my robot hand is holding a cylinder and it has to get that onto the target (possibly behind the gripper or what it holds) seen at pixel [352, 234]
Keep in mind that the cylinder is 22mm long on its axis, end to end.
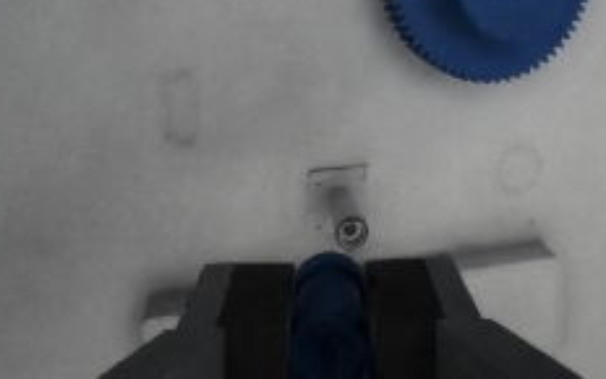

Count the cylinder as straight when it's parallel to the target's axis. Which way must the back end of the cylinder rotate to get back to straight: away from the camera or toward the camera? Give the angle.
Away from the camera, 8°

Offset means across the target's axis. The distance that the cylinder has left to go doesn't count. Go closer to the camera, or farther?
Farther.

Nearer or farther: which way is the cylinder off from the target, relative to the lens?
Nearer

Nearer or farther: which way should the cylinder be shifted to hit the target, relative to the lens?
Farther

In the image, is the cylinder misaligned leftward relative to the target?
Yes

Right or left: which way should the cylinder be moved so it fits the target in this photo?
right

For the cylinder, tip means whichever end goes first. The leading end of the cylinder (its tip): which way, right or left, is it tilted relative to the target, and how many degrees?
Right, 8°
